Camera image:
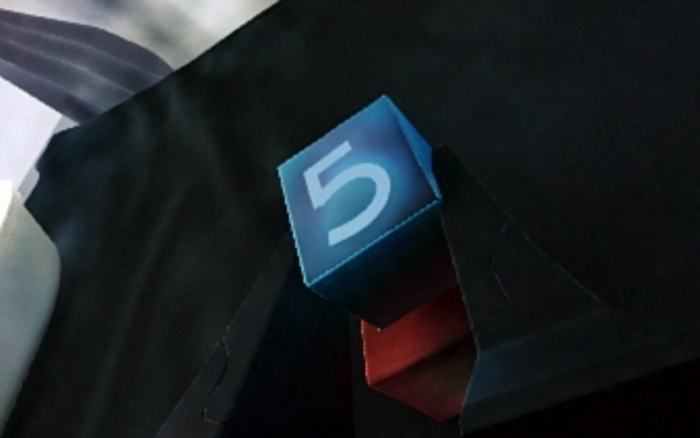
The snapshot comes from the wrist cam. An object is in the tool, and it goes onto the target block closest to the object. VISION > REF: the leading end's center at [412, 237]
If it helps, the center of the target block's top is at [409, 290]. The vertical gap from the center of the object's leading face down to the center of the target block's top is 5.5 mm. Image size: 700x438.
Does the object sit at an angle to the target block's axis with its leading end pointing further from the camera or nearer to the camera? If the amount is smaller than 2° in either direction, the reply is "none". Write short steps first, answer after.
If it were straight, the object would be seen about 44° from end-on
It's seen about 33° from end-on
Its tail end leans 44 - 33 = 11° nearer to the camera, so its leading end points further from the camera
Final answer: further
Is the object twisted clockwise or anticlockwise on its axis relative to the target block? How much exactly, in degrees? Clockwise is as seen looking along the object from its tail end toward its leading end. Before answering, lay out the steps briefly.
Across its leading end, its midline runs from [360, 271] to [465, 202]
Matched to the target block, that would run from [358, 262] to [469, 211]
So it's rolled about 9° anticlockwise
Final answer: 9° anticlockwise
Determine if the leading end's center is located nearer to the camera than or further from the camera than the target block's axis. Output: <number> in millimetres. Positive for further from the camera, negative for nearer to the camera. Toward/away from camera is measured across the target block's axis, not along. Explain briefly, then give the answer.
Leading end at [412, 237], target block at [409, 290]
Gap along the axis ≈ 5.5 mm
Pushed straight on, it lands at [425, 247]
Its miss has a component of 7.9 px further from the camera
Scale that way ≈ 3.32 px/mm
Offset = 7.9 / 3.32 = 2.4 mm
Final answer: 2.4
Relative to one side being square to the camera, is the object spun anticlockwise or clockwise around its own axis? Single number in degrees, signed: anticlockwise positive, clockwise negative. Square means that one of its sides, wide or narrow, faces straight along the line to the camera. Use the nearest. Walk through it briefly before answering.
Across its leading end, its midline runs from [360, 271] to [465, 202]
Square to the camera, that would run from [372, 290] to [451, 186]
So it's rolled about 22° clockwise
Final answer: -22
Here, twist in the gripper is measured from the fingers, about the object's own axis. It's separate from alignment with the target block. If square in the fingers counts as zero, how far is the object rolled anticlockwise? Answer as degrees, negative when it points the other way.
11
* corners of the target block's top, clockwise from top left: [353, 260], [447, 206], [482, 330], [365, 387]
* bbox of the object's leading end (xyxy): [343, 156, 497, 332]
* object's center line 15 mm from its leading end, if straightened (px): [374, 207]
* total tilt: 11°
